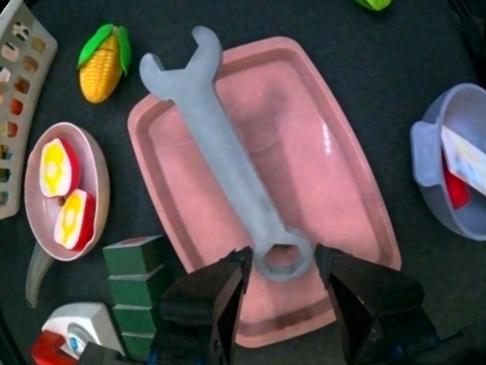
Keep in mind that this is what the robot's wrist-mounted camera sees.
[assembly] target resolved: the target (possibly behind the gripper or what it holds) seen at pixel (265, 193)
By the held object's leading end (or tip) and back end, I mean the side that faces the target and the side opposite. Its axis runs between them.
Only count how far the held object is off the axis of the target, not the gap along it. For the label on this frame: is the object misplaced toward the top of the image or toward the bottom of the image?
Top
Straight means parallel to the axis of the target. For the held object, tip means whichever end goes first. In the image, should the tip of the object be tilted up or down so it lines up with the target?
down
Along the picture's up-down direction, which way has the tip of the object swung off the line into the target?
Upward
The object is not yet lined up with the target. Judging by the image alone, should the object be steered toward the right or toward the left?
Toward the right
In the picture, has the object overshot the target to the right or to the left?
It has overshot to the left.
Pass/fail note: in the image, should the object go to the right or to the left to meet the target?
To the right
